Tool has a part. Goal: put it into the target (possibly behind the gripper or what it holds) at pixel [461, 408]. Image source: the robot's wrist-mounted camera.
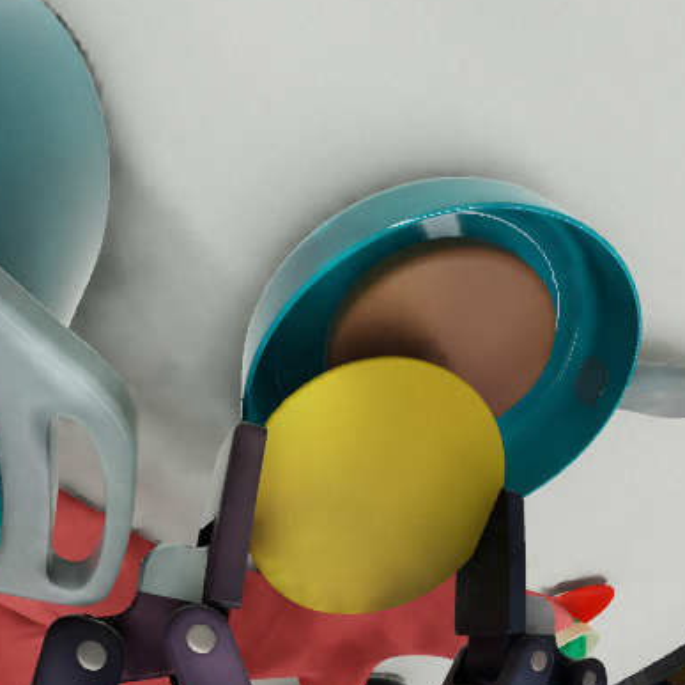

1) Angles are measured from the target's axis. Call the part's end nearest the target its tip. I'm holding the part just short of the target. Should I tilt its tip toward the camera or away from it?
Toward the camera.

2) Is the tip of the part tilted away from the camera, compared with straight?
Yes

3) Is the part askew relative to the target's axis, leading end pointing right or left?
left

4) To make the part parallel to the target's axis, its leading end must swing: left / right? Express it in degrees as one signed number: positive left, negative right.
-15
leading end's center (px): x=379, y=496
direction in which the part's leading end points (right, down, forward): [-0.36, -0.15, 0.92]
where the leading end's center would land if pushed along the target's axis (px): x=363, y=440
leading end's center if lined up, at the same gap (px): x=488, y=459
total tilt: 27 deg
